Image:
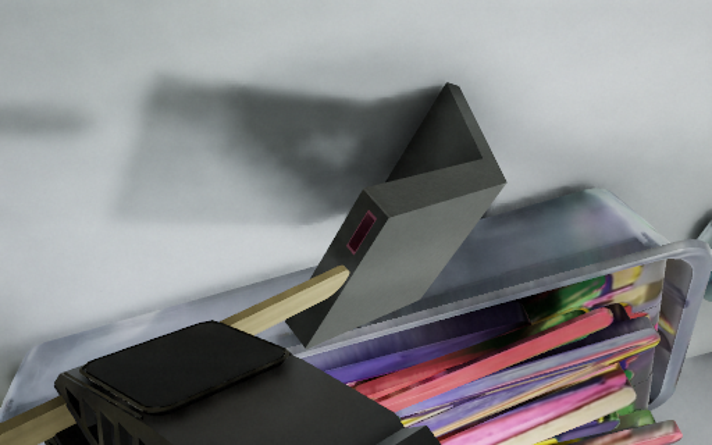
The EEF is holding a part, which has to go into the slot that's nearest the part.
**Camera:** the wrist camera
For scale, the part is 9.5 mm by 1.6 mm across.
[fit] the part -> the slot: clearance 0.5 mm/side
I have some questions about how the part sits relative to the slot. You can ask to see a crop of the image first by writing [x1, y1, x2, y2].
[250, 150, 460, 360]
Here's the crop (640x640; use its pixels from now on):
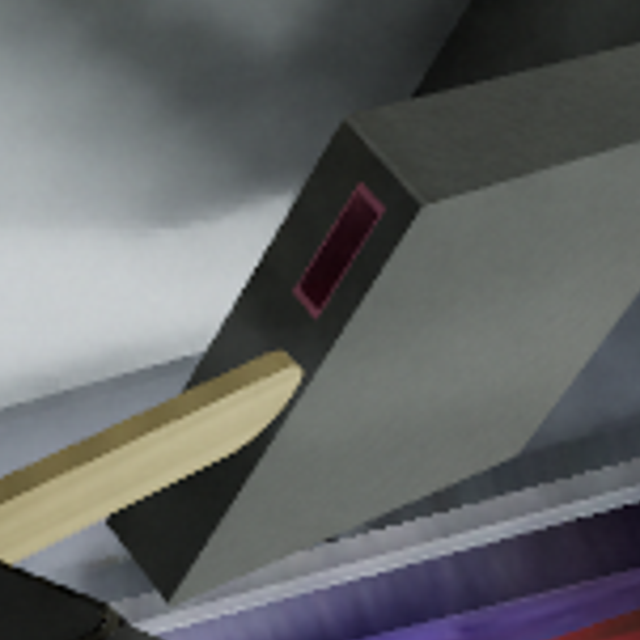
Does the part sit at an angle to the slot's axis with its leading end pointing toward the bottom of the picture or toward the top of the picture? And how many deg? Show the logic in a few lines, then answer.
Leading end at (284, 387)
20 mm back along its center line: (89, 482)
If it were straight, that would be at (74, 463)
The difference has a component of 22.3 px toward the bottom of the picture
At about 15.34 px/mm, that's 22.3 / 15.34 = 1.5 mm
Its rear end leans asin(1.5 / 20) = 4° that way, so its leading end points toward the top of the picture
So: up, 4°
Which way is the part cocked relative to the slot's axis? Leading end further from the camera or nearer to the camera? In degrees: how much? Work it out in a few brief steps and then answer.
Leading end at (284, 387)
20 mm back along its center line: (89, 482)
If it were straight, that would be at (74, 463)
The difference has a component of 7.6 px nearer to the camera
At about 9.43 px/mm, that's 7.6 / 9.43 = 0.8 mm
Its rear end leans asin(0.8 / 20) = 2° that way, so its leading end points further from the camera
So: further, 2°
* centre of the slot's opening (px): (337, 251)
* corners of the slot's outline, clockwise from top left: (357, 190), (379, 214), (318, 311), (298, 286)
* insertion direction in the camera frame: [0.68, -0.20, 0.71]
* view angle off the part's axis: 45°
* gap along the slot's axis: 8.1 mm
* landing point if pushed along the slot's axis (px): (359, 359)
